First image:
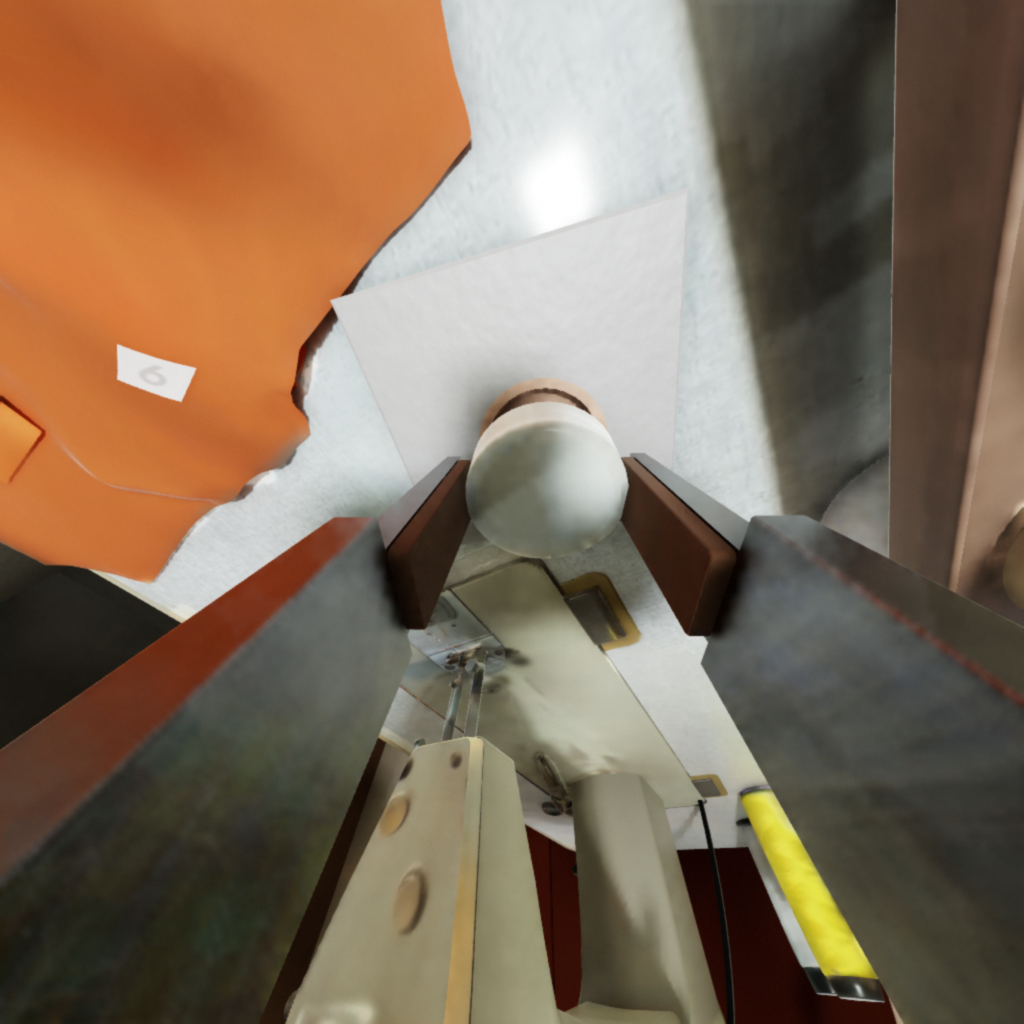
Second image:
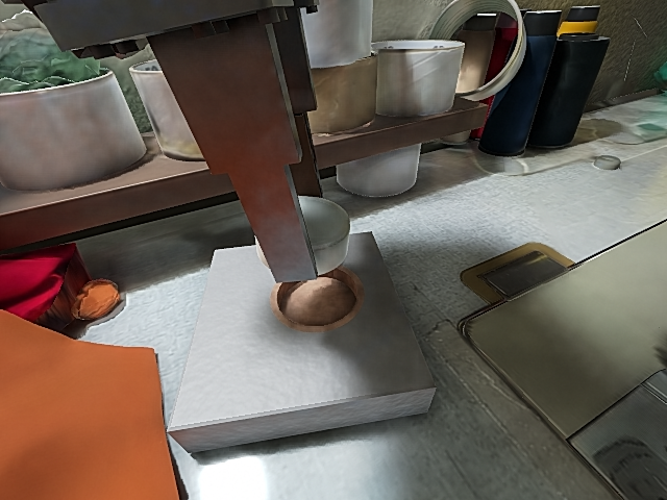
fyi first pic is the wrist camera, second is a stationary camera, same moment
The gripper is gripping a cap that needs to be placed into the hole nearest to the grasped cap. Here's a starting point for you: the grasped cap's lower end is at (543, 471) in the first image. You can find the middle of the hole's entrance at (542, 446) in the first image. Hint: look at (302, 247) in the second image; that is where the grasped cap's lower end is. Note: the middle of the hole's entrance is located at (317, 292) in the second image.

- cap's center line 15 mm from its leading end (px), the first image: (545, 501)
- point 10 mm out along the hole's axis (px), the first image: (543, 456)
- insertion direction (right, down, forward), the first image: [0.06, -0.54, 0.84]
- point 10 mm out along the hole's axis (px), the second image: (315, 279)
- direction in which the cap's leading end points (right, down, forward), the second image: [-0.06, 0.77, 0.63]
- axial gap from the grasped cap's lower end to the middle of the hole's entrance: 31.8 mm
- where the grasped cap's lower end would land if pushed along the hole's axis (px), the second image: (309, 293)
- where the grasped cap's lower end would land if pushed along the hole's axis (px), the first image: (540, 436)
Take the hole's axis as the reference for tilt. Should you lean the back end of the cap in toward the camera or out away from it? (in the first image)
toward
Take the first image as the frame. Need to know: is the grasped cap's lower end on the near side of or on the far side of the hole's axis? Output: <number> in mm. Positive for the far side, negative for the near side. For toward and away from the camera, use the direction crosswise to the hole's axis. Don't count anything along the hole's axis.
-4.2
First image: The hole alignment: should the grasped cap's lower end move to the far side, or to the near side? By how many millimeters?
far side, 4.2 mm
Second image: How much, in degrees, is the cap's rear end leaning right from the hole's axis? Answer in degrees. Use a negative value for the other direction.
6
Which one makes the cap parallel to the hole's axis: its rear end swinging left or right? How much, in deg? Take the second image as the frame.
left, 6°
